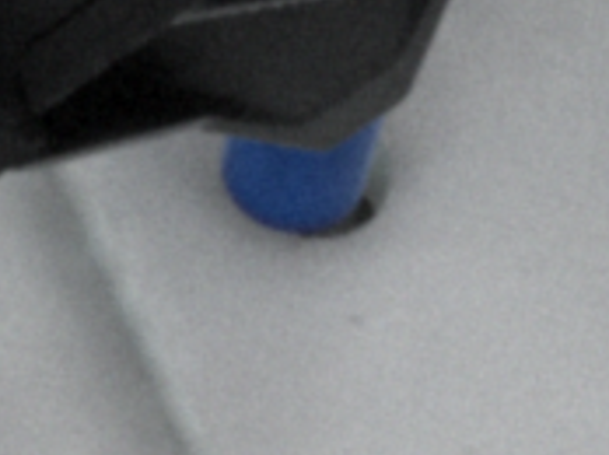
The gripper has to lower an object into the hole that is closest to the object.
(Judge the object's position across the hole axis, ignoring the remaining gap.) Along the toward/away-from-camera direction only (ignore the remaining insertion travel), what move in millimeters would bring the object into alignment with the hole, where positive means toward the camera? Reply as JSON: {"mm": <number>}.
{"mm": -2.5}
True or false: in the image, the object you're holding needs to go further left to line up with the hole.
False
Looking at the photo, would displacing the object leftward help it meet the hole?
No
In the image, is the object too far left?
Yes
